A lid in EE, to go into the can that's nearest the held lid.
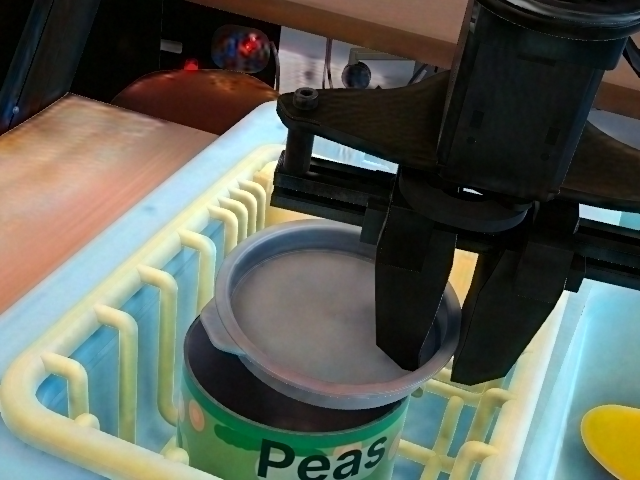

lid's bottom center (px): (333,325)
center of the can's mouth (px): (300,354)
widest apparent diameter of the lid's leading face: 218 px
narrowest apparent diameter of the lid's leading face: 152 px
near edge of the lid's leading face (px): (320,408)
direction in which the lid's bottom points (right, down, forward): [-0.15, 0.75, 0.64]
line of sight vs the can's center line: 52.3°
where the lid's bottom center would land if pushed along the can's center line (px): (328,355)
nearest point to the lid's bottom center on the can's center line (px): (304,324)

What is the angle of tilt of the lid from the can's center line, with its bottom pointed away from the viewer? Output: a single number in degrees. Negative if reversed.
8.9

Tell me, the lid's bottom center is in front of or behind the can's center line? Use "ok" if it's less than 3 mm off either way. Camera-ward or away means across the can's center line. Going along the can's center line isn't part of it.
ok

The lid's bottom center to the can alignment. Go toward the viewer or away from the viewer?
toward

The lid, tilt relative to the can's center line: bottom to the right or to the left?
left

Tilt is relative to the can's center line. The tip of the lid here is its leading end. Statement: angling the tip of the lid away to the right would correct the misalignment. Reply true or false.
true
